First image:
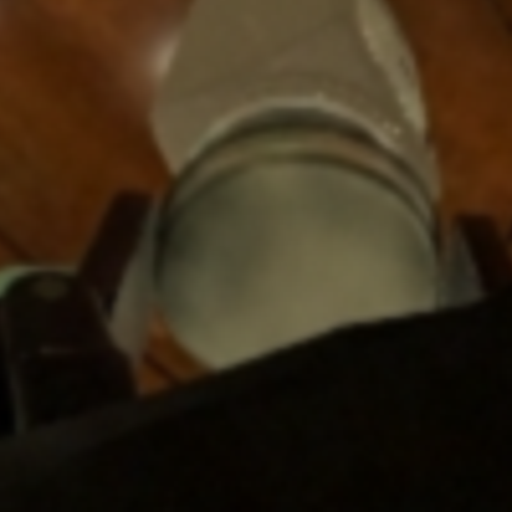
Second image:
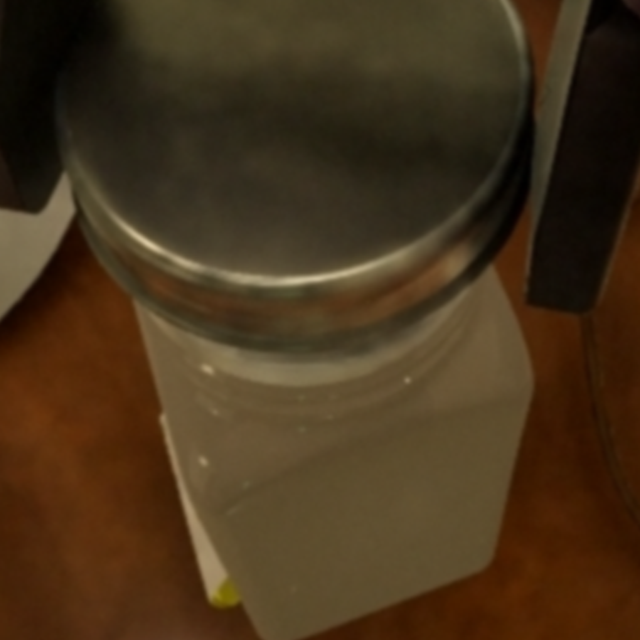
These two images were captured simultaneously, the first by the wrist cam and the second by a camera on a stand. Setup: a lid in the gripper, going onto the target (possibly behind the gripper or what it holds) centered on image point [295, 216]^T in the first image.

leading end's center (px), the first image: (298, 247)
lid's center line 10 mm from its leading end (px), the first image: (296, 281)
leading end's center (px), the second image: (303, 138)
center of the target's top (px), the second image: (304, 190)
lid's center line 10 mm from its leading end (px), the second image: (294, 79)
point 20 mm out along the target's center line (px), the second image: (291, 74)
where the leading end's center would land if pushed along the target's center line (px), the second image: (309, 194)
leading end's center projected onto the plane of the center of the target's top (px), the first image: (299, 218)

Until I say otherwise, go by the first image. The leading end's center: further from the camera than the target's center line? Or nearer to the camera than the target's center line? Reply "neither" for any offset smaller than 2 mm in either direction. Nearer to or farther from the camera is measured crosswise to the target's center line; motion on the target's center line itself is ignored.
neither

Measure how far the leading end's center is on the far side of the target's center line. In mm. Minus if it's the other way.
0.3

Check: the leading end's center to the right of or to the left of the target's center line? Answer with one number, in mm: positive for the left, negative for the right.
-0.7

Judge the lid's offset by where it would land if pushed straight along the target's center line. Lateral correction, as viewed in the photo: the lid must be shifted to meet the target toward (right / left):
Left

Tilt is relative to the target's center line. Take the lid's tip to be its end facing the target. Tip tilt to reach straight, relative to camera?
2° away from the camera.

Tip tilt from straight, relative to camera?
2° toward the camera.

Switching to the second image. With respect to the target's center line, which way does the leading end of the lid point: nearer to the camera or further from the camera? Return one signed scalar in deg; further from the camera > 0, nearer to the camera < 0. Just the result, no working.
2
